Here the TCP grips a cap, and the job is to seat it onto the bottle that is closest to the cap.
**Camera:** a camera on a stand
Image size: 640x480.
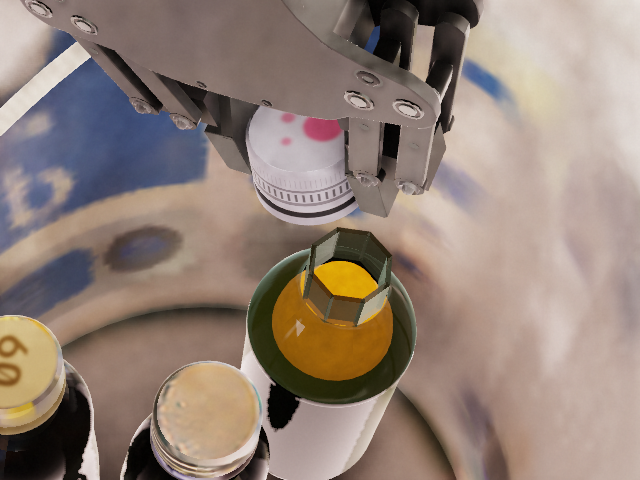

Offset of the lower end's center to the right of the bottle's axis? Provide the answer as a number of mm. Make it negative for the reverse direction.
-15.1
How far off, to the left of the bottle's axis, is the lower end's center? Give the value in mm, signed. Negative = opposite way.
15.1
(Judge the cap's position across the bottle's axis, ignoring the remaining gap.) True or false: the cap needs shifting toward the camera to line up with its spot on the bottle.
True
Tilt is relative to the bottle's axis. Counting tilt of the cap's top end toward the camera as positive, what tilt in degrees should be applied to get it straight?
4°
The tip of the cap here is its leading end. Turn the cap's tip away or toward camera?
away
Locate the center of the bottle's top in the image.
(350, 264)
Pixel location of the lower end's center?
(313, 177)
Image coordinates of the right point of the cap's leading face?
(372, 184)
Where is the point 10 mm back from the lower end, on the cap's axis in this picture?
(309, 151)
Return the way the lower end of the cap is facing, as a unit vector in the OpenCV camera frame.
[0.10, 0.59, 0.80]
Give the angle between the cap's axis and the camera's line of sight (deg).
39
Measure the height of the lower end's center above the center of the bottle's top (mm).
34.6
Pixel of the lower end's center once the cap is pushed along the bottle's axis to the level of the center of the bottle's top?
(297, 244)
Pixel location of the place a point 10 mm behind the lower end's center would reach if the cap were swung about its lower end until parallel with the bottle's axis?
(318, 155)
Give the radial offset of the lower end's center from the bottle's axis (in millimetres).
15.1
